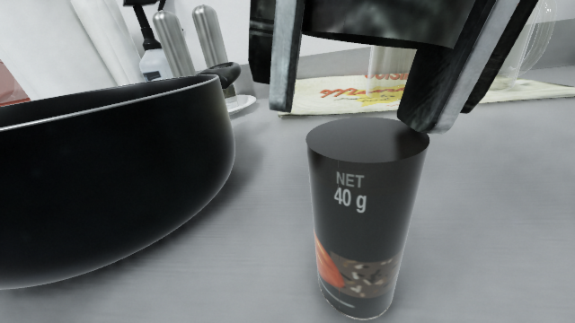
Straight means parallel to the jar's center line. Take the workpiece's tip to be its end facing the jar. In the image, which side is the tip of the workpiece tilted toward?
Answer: Left
